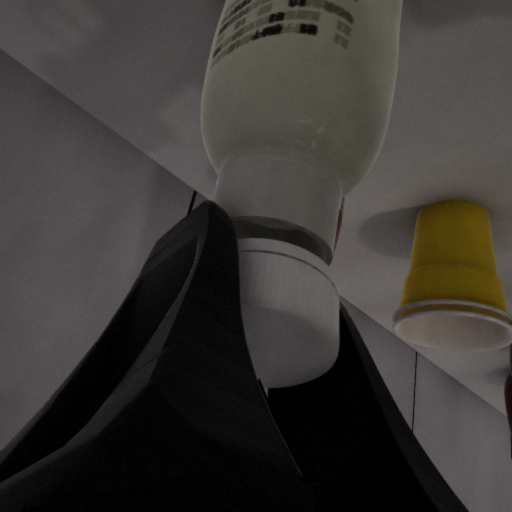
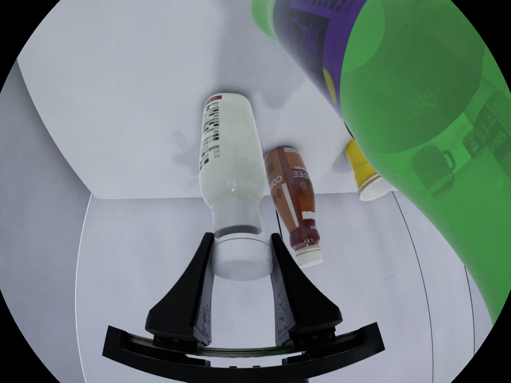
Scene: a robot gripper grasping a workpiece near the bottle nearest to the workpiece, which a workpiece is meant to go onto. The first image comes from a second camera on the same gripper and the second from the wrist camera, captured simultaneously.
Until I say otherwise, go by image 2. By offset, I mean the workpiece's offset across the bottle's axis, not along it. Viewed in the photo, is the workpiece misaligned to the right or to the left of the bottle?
Right

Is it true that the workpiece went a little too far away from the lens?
Yes

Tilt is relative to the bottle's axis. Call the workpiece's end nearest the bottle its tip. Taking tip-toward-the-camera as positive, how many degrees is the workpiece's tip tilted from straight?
-15 degrees

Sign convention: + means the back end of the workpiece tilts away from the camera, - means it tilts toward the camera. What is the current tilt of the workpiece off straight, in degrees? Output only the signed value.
-15

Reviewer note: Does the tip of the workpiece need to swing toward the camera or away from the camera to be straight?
The tip needs to swing 15° toward the camera.

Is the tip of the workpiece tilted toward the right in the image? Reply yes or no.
yes
